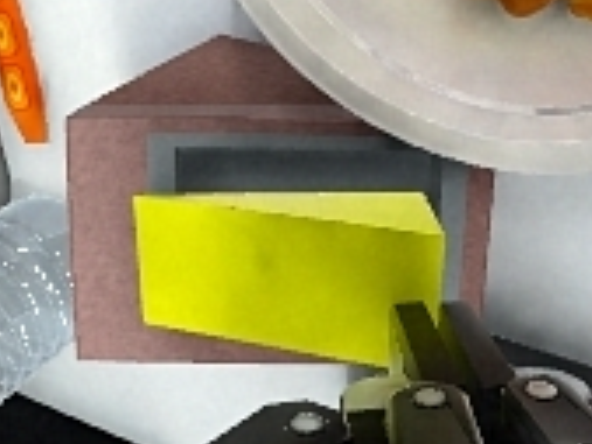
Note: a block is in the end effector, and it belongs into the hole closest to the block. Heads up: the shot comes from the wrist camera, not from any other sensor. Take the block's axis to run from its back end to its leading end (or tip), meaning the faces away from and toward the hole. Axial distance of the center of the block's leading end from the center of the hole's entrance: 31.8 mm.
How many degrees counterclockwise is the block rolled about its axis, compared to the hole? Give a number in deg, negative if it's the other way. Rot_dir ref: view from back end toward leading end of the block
1.5

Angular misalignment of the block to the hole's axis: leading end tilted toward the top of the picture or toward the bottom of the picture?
Up

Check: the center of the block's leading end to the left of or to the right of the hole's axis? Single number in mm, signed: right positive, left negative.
-8

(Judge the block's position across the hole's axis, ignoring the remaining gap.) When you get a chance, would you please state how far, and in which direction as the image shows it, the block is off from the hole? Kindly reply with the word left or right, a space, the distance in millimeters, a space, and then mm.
left 8 mm

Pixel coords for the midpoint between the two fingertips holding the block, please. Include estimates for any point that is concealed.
[425, 349]

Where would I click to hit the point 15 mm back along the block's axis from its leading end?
[281, 286]

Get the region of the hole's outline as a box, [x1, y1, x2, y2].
[174, 147, 444, 289]

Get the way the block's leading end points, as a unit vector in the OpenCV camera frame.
[0.00, -0.40, 0.92]

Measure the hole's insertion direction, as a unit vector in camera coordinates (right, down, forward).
[0.00, -0.31, 0.95]

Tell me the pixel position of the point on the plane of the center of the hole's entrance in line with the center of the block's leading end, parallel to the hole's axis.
[275, 222]
